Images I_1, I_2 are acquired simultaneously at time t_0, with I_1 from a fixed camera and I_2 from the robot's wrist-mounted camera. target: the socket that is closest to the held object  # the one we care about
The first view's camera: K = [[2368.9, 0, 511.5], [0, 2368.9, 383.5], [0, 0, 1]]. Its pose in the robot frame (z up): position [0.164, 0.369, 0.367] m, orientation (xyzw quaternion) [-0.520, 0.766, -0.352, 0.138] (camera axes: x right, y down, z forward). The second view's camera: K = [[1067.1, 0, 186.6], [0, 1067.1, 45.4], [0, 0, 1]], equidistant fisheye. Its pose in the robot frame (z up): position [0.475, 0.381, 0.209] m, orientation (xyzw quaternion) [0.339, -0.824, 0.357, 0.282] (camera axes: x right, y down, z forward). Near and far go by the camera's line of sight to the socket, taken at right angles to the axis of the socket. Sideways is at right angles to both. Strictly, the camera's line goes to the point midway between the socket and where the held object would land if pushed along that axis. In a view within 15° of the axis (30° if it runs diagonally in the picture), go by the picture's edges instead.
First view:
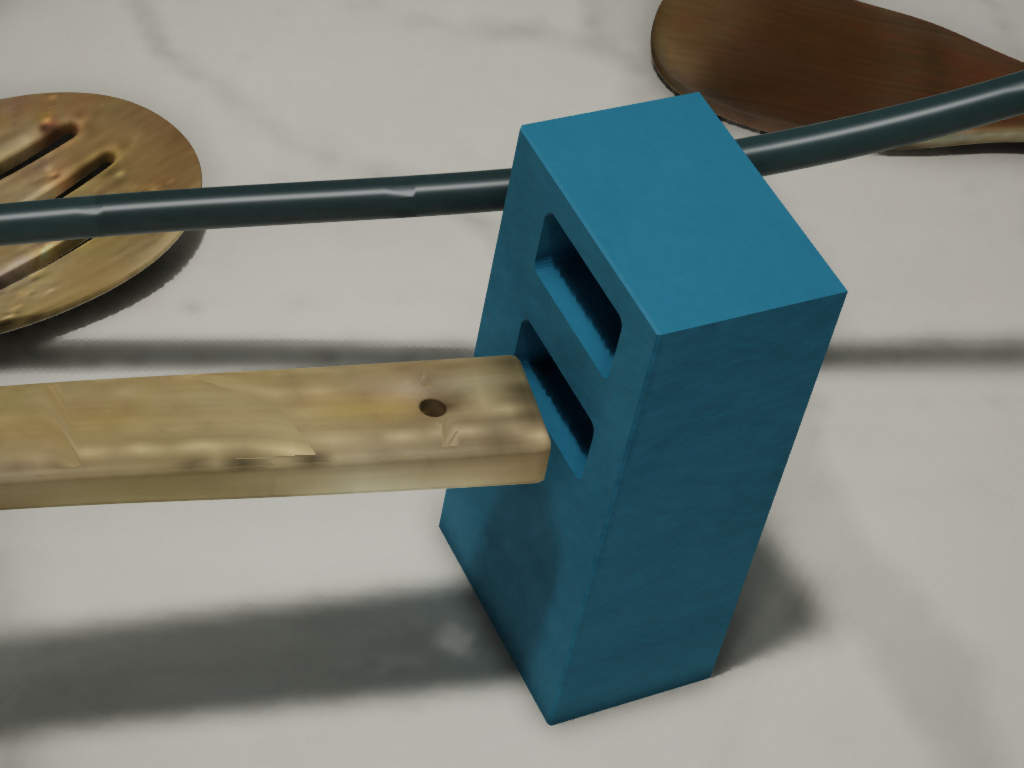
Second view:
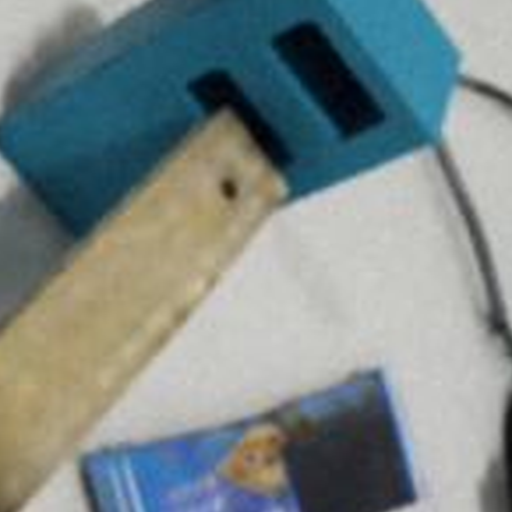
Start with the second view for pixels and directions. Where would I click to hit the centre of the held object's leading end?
[246, 154]
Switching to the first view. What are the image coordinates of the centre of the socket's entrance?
[551, 397]
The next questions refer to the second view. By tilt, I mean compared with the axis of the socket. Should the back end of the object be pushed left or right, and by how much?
Right, 9°
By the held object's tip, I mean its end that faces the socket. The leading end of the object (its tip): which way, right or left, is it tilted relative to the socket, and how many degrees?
Right, 9°
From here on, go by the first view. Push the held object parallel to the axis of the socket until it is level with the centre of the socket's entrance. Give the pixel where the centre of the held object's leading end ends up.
[565, 409]
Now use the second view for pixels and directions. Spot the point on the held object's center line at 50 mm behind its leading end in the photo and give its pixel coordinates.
[135, 272]
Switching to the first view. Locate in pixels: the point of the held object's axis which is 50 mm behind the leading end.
[249, 439]
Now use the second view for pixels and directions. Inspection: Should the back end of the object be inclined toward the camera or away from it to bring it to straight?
The back end should be inclined 6° away from the camera.
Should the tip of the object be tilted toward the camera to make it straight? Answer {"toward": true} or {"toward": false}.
{"toward": true}
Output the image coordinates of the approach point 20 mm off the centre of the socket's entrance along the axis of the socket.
[205, 179]
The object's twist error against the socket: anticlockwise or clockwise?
The twist error is anticlockwise.
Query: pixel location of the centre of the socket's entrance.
[236, 125]
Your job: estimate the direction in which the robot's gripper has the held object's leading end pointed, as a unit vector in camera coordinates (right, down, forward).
[0.46, -0.36, 0.81]
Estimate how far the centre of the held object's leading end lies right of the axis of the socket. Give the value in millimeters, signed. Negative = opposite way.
+5.3
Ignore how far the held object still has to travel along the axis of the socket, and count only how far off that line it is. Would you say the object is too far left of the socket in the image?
No
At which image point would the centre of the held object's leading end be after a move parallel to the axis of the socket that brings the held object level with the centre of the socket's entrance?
[255, 138]
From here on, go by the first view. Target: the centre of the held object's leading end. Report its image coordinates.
[533, 417]
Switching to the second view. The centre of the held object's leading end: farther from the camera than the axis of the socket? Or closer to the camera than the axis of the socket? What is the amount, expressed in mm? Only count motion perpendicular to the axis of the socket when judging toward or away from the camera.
farther, 0.6 mm
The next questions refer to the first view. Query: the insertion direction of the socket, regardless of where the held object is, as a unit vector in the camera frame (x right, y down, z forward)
[0.89, -0.21, 0.40]
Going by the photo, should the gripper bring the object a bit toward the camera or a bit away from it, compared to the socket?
A bit away from the camera, 4.6 mm.
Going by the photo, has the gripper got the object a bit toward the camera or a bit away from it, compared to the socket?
A bit toward the camera, 4.6 mm.
